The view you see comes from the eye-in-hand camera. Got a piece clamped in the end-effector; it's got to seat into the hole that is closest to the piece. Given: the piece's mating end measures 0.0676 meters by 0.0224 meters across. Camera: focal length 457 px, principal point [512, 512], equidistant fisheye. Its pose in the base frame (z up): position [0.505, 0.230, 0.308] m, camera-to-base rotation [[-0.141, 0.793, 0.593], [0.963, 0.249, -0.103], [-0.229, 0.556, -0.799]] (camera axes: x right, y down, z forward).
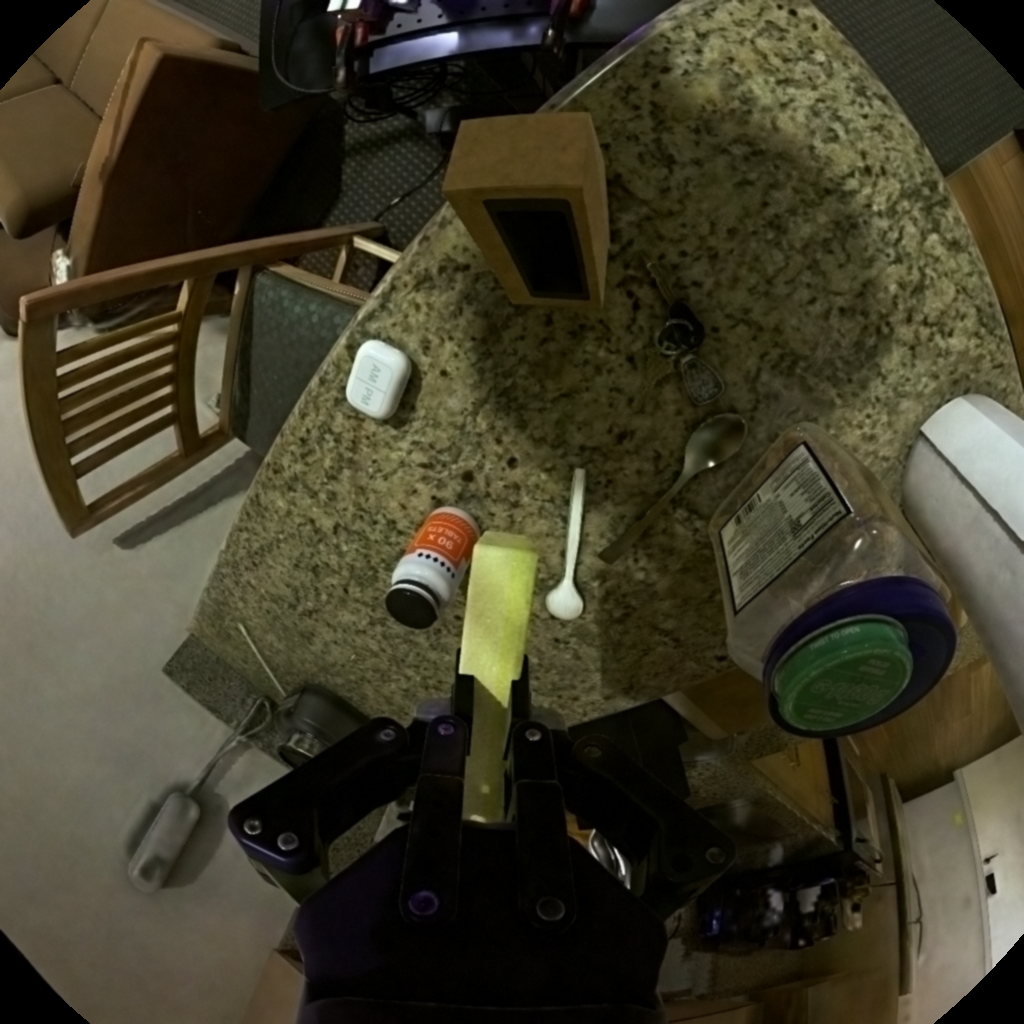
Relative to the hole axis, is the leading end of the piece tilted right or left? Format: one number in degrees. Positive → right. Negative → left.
-1
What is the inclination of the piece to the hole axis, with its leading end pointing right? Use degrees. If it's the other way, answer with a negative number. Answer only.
-1
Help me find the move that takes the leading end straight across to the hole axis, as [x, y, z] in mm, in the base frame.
[-2.7, 0.7, 4.0]
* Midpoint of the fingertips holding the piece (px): [488, 670]
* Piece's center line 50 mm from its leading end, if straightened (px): [491, 655]
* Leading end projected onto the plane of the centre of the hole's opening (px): [545, 262]
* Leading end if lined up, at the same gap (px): [508, 539]
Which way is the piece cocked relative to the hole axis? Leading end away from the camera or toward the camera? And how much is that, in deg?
Away, 1°
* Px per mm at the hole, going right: 2.4
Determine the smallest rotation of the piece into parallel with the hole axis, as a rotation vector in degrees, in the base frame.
[0, 1, -1]
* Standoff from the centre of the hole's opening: 118.9 mm
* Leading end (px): [507, 537]
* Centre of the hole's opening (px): [546, 257]
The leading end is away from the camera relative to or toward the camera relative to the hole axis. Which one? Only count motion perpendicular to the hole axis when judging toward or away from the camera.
Away
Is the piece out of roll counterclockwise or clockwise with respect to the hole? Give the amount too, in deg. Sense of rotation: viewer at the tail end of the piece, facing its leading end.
Clockwise, 14°
